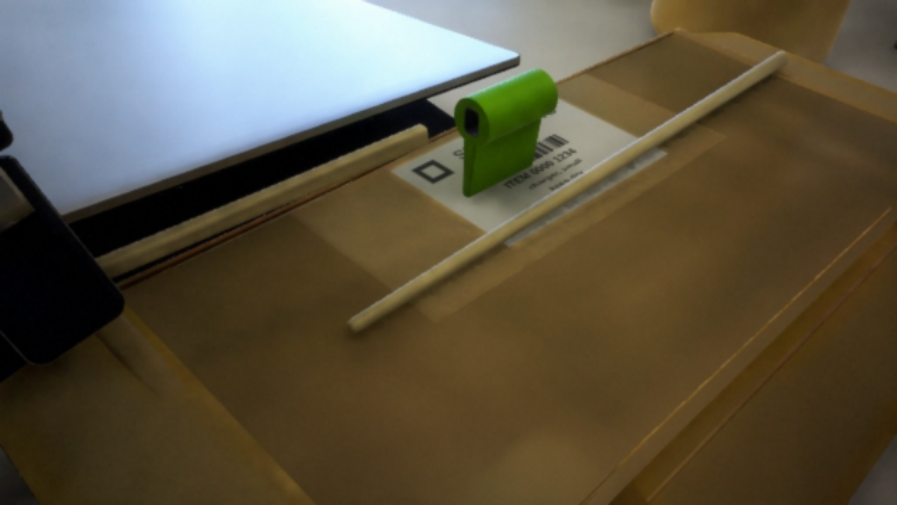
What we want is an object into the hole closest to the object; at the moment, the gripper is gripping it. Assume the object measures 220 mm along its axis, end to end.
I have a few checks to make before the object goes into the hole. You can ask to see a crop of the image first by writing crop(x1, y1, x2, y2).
crop(320, 50, 540, 270)
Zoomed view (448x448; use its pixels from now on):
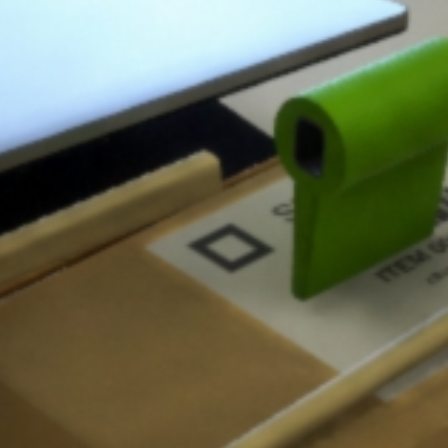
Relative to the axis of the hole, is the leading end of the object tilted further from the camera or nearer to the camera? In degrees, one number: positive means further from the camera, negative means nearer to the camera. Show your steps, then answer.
If it were straight, the object would be seen about 54° from end-on
It's seen about 64° from end-on
Its back end leans 64 - 54 = 10° further from the camera, so its leading end points nearer to the camera
=> -10
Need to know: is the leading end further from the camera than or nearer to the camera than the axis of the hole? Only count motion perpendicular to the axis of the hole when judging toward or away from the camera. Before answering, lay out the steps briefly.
Leading end at (214, 171), hole at (309, 147)
Gap along the axis ≈ 19.1 mm
Pushed straight in, it lands at (322, 124)
Its miss has a component of 20.8 px nearer to the camera
Scale that way ≈ 4.93 px/mm
Offset = 20.8 / 4.93 = 4.2 mm
=> Nearer
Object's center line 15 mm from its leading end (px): (110, 214)
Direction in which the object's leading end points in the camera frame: [0.82, -0.40, 0.41]
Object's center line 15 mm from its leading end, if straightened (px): (120, 212)
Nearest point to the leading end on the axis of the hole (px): (202, 194)
